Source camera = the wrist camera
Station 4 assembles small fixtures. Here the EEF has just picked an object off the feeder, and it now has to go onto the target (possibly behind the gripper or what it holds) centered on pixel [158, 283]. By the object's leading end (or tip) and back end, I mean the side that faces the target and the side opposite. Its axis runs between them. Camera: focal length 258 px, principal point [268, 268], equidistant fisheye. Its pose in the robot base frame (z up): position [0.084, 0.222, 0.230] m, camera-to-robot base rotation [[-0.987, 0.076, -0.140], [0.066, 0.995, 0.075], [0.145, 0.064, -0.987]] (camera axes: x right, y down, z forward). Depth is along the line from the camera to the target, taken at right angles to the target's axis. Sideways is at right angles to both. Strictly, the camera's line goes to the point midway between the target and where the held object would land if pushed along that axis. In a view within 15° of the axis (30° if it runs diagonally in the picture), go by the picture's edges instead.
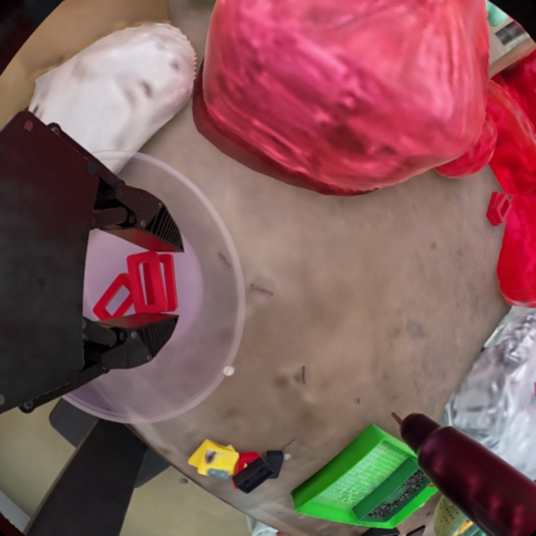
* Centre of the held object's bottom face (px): [148, 283]
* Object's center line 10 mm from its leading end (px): [145, 283]
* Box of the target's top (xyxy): [141, 252, 176, 313]
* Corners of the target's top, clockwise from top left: [141, 255], [170, 252], [176, 312], [147, 313]
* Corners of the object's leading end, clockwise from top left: [130, 257], [158, 251], [168, 310], [140, 315]
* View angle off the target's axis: 17.5°
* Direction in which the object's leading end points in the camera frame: [-0.17, 0.08, 0.98]
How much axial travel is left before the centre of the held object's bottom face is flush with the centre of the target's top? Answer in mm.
Unclear from this far: about 0 to 14 mm. A closer look would help.
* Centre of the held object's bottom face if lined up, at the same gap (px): [157, 284]
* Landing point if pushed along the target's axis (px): [150, 283]
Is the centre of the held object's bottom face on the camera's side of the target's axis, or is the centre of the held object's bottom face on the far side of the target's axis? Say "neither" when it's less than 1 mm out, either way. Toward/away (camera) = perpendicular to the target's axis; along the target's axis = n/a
Far side
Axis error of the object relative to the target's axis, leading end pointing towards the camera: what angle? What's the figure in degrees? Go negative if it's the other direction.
-4.4
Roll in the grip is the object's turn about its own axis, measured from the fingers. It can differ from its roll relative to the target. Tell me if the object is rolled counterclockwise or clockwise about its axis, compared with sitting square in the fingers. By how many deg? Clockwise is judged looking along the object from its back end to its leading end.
15.1° counterclockwise
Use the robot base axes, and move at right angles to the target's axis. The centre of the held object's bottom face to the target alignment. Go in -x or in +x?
-x
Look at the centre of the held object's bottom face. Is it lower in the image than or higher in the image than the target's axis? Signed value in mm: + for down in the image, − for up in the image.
-3.2
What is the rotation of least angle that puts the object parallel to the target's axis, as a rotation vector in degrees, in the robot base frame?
[-8, 2, 0]
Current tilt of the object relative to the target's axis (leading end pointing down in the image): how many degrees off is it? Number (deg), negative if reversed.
+7.3
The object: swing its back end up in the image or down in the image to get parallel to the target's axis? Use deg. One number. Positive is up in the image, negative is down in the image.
-7.3
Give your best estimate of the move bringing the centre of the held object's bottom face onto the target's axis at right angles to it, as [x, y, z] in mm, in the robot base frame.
[-6.8, 1.1, 0.0]
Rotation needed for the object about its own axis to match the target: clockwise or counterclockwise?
Clockwise
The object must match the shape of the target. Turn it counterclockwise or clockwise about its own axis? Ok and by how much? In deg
6.6° clockwise
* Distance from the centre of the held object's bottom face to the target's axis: 6.9 mm
